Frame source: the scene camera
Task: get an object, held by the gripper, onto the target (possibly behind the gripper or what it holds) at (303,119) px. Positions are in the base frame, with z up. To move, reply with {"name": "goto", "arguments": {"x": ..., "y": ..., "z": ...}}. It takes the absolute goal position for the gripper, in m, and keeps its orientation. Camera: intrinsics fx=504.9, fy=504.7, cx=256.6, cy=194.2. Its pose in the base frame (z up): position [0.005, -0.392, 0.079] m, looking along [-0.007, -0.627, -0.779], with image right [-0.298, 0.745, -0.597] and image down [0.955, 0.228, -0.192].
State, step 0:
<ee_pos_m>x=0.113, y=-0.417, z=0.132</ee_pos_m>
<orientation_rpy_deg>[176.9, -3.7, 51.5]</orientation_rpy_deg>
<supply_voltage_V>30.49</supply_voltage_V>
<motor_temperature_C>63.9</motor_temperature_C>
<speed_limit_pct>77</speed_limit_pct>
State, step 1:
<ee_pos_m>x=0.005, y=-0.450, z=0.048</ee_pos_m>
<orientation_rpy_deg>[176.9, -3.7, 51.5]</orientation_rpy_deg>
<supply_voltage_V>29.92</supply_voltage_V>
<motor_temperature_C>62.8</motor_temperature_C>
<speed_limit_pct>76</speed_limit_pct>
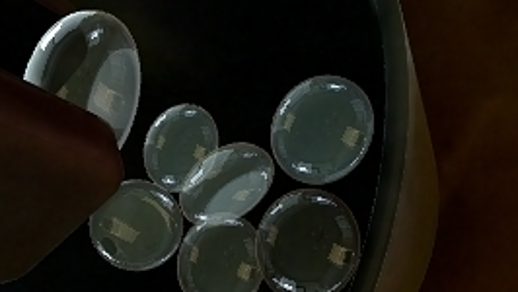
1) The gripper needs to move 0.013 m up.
{"name": "goto", "arguments": {"x": 0.005, "y": -0.450, "z": 0.061}}
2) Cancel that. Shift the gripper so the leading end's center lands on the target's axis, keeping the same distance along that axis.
{"name": "goto", "arguments": {"x": -0.004, "y": -0.447, "z": 0.048}}
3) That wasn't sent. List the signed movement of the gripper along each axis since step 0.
x=-0.108, y=-0.033, z=-0.084
